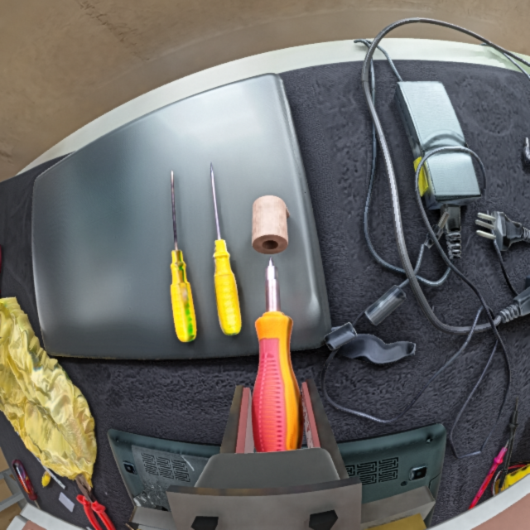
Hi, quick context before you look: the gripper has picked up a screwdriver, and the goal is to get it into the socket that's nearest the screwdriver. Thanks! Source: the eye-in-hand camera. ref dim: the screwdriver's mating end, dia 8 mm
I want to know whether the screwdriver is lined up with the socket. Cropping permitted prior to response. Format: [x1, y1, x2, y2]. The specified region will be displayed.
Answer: [230, 210, 330, 310]
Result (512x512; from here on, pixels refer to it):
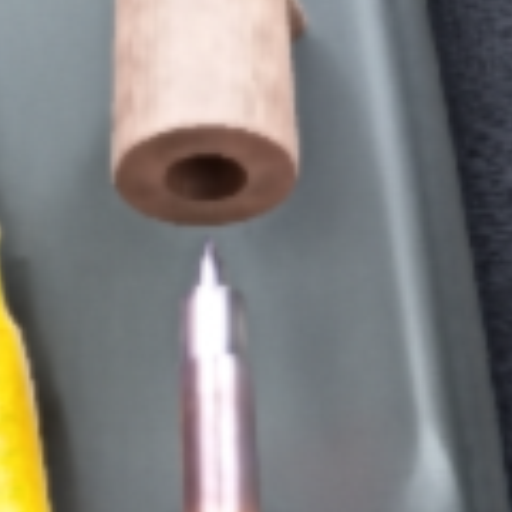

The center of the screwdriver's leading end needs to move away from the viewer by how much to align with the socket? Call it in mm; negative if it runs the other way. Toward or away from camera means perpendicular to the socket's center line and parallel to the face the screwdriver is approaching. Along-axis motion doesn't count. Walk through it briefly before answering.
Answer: Leading end at (209, 238), socket at (205, 178)
Gap along the axis ≈ 5.5 mm
Pushed straight in, it lands at (208, 196)
Its miss has a component of 18.5 px away from the viewer
Scale that way ≈ 4.87 px/mm
Offset = 18.5 / 4.87 = 3.8 mm
=> -3.8

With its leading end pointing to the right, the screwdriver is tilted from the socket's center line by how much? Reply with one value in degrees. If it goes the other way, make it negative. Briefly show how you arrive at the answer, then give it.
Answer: Leading end at (209, 238)
20 mm back along its center line: (217, 402)
If it were straight, that would be at (213, 400)
The difference has a component of 3.7 px to the right
At about 9.49 px/mm, that's 3.7 / 9.49 = 0.4 mm
Its rear end leans asin(0.4 / 20) = 1° that way, so its leading end points to the left
=> -1

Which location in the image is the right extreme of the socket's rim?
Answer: (248, 177)

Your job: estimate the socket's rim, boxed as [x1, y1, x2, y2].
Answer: [163, 154, 247, 201]

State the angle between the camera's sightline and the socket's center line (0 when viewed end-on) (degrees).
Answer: 56°

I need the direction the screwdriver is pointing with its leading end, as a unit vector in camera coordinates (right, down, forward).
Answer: [-0.03, -0.88, 0.48]

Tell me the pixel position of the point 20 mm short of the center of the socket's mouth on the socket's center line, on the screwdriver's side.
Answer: (210, 337)

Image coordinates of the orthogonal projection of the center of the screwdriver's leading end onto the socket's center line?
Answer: (206, 220)

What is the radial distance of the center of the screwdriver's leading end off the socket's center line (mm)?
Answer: 3.8 mm
